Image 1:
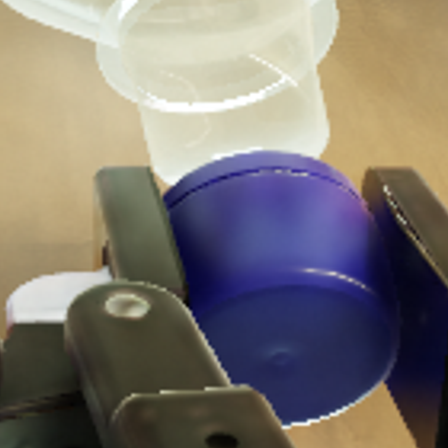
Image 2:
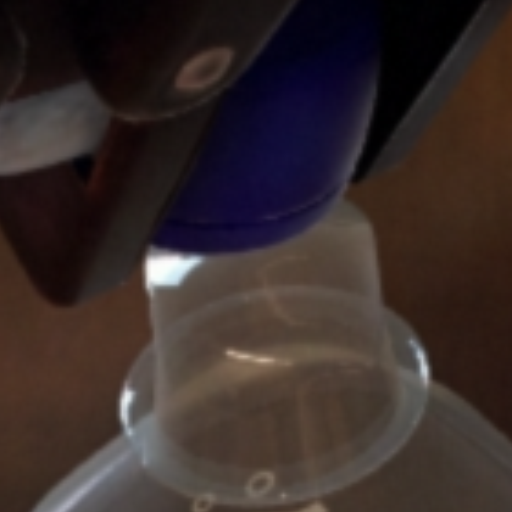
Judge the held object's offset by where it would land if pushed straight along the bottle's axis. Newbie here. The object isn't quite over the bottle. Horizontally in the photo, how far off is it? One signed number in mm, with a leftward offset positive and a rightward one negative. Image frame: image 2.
+4.2 mm
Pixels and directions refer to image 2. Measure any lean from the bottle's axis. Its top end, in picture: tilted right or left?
right
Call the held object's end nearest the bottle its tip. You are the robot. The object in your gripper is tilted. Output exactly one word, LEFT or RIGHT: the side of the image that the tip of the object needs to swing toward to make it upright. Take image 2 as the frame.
RIGHT
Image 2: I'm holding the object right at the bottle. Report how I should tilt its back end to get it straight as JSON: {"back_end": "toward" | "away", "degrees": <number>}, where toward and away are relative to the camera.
{"back_end": "away", "degrees": 10}
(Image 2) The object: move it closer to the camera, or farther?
Closer
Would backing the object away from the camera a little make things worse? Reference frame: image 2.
Yes
